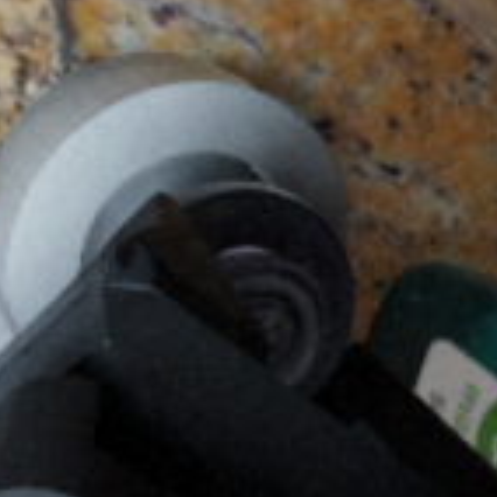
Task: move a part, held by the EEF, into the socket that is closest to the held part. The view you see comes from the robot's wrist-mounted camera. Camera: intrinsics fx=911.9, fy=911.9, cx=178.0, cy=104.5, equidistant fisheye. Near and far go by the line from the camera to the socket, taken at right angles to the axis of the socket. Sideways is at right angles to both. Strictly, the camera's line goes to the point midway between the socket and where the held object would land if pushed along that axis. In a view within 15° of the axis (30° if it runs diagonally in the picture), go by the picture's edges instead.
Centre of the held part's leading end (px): (231, 306)
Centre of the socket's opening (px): (190, 261)
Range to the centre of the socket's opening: 20.1 cm
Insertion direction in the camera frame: [-0.35, -0.24, 0.90]
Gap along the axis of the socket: 0.0230 m
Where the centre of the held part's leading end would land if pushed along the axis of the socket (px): (189, 260)
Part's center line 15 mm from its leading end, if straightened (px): (264, 340)

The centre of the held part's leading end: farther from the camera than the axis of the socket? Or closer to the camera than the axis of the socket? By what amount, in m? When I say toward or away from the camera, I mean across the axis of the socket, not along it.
Closer, 0.0003 m

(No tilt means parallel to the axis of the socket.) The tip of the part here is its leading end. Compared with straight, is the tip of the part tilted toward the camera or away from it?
The tip is tilted 13° away from the camera.

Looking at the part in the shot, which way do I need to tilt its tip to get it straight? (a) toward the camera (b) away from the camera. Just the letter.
a
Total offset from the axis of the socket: 0.0003 m
